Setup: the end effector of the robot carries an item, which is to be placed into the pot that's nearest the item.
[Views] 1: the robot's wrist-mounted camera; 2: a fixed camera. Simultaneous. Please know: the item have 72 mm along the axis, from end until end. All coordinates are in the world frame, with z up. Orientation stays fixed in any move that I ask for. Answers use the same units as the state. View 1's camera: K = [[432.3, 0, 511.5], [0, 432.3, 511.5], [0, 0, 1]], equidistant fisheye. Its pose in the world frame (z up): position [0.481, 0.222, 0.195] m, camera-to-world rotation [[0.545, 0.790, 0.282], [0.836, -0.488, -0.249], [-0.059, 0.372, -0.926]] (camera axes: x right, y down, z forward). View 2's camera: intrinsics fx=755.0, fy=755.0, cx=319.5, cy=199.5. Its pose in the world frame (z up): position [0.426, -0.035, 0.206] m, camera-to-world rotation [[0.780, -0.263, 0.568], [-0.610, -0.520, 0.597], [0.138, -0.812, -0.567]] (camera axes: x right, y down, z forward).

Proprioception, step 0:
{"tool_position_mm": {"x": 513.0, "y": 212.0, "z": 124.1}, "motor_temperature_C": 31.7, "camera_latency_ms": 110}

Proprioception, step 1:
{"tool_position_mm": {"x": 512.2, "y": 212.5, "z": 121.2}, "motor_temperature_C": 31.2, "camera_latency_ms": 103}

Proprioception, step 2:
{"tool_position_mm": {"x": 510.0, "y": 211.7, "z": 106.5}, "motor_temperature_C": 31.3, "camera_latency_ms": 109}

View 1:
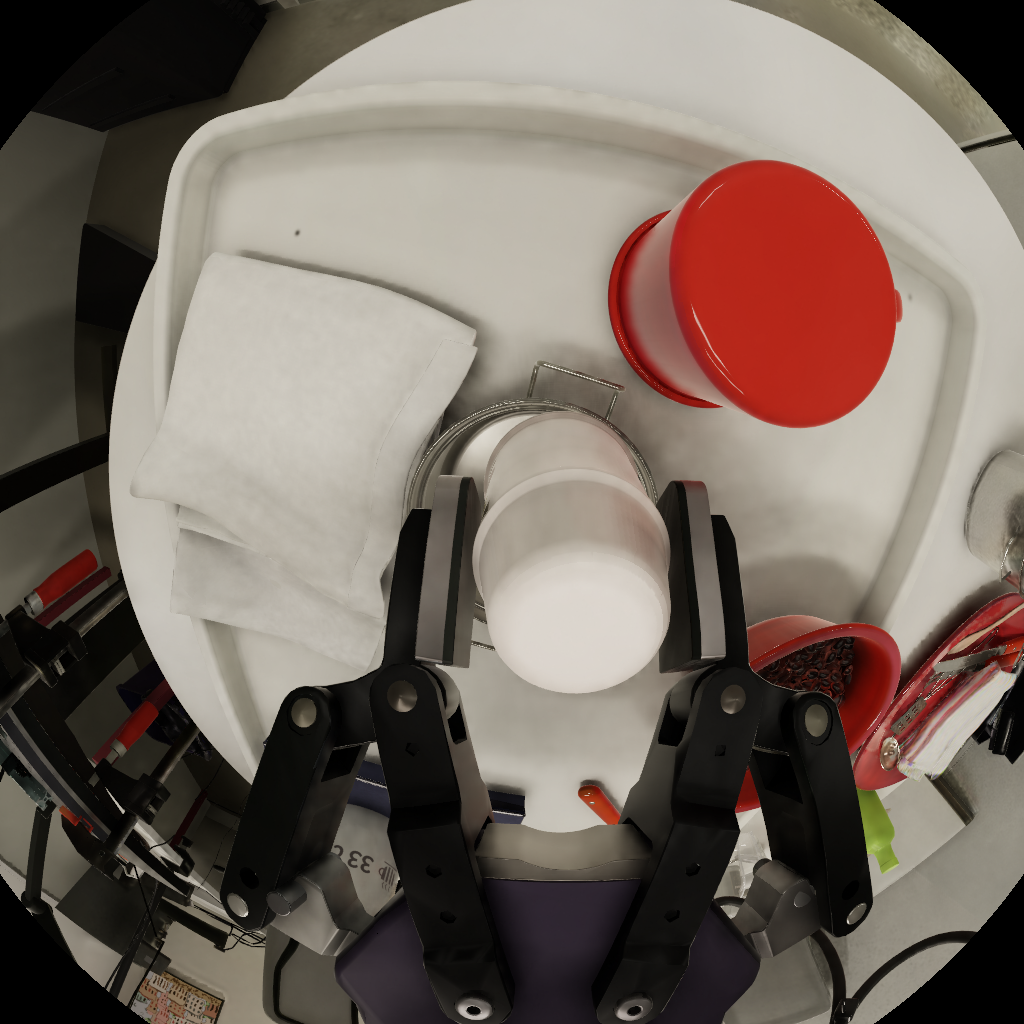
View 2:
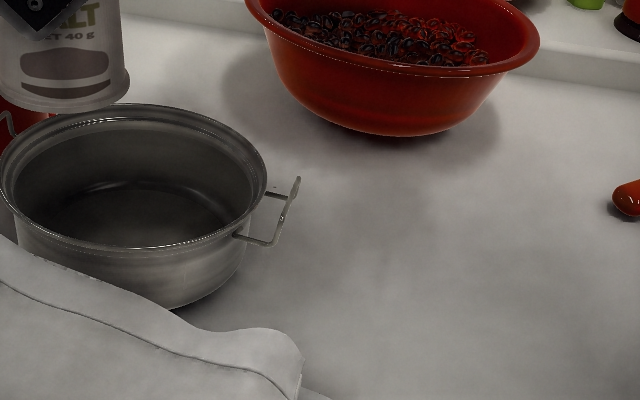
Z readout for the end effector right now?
106.5
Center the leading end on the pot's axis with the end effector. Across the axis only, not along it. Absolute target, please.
{"x": 527.6, "y": 190.2, "z": 106.5}
